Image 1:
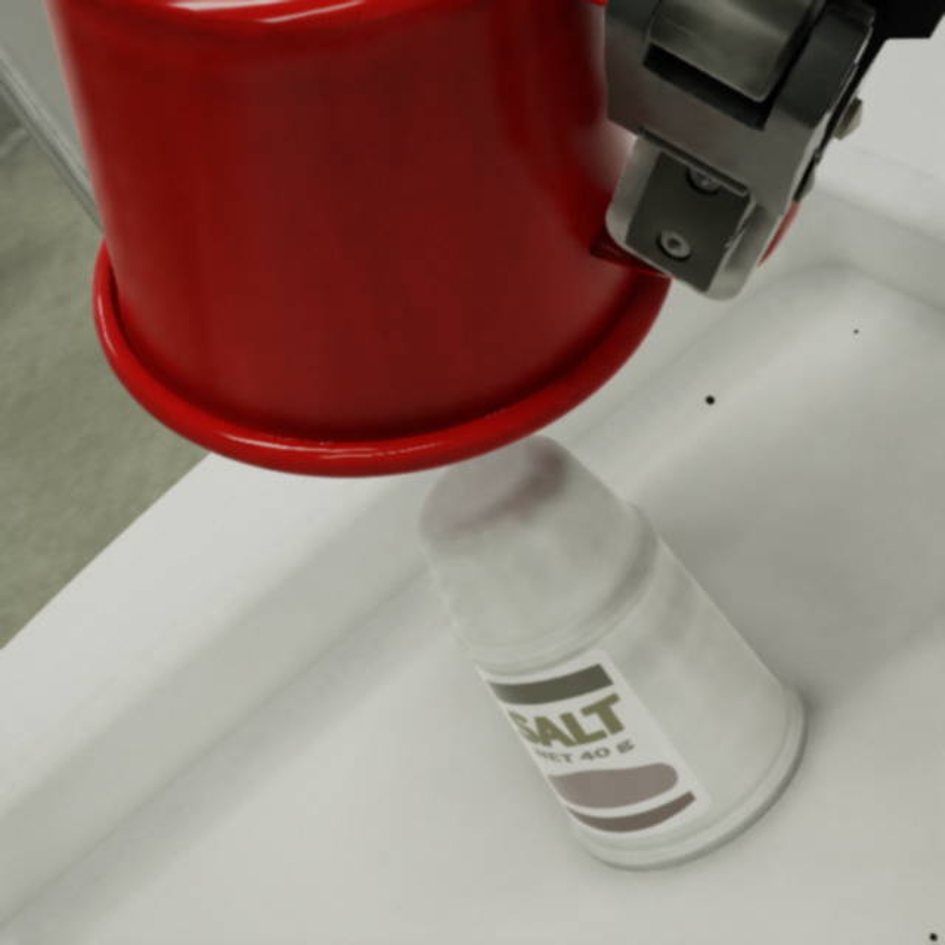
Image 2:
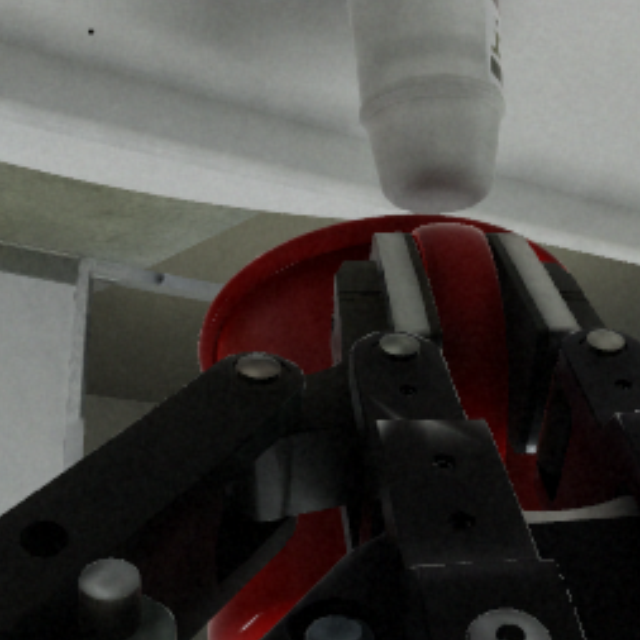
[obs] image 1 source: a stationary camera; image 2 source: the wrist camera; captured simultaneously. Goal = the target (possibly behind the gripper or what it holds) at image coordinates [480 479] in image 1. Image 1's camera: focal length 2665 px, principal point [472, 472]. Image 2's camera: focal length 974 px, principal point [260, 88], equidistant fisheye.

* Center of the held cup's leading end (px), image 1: [385, 268]
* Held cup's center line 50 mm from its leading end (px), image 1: [340, 14]
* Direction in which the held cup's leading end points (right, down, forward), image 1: [0.11, 0.67, 0.74]
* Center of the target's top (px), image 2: [438, 201]
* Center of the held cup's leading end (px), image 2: [393, 345]
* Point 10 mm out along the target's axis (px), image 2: [440, 240]
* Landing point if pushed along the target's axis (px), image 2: [389, 206]
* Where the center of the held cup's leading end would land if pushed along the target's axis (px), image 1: [497, 430]

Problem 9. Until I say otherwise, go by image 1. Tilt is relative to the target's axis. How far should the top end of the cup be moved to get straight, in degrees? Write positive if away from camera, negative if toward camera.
+21°

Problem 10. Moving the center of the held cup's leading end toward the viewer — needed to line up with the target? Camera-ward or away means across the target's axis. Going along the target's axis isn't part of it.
Yes

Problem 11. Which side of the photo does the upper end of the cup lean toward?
The right.

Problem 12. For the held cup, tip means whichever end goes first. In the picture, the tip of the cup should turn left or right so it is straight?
right

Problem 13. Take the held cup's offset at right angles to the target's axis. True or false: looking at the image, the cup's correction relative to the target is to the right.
False

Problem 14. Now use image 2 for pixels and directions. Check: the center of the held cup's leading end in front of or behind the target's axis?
Behind
